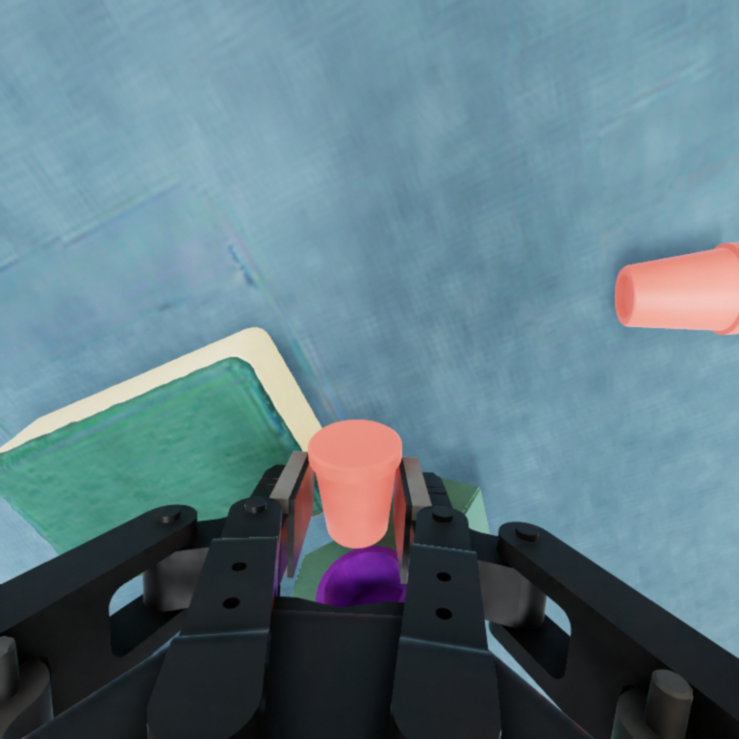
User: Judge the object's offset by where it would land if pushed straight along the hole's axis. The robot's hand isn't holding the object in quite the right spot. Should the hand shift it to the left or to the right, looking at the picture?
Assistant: It should shift it to the left.

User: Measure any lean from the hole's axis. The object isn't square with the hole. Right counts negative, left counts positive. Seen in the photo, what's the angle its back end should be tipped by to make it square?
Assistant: 14°

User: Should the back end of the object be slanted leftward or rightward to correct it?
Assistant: It should be slanted leftward.

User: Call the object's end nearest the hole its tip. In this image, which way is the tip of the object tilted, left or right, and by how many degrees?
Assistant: Left, 14 degrees

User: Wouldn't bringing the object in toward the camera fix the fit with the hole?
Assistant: Yes

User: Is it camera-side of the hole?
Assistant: No.
